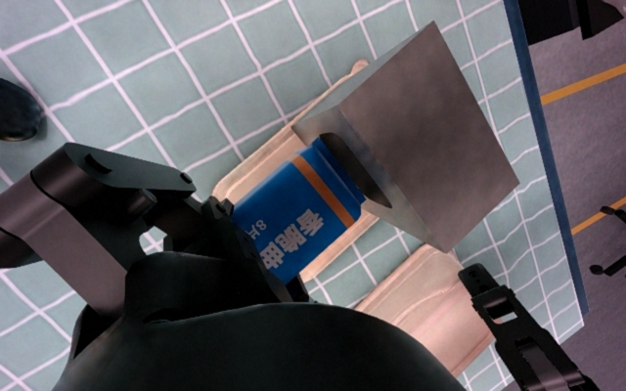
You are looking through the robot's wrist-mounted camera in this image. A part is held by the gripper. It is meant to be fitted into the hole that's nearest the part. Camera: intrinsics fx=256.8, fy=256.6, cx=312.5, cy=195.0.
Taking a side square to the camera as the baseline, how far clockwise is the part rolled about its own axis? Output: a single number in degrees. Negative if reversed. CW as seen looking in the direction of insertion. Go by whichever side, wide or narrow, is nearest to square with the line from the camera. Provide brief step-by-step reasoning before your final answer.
Across its leading end, its midline runs from [320, 139] to [364, 197]
Square to the camera, that would run from [318, 141] to [368, 198]
So it's rolled about 16° clockwise
So: 16
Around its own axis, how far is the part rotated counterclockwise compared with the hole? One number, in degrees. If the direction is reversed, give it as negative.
1
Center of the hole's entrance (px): [354, 170]
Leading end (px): [343, 169]
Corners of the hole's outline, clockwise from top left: [316, 134], [336, 131], [397, 212], [366, 198]
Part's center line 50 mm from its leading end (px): [282, 223]
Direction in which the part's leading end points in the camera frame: [0.75, -0.66, 0.07]
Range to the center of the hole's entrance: 15.7 cm
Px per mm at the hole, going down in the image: 1.7
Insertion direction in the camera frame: [0.74, -0.67, 0.06]
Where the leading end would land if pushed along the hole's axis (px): [347, 166]
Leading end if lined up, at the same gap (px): [350, 174]
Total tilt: 1°
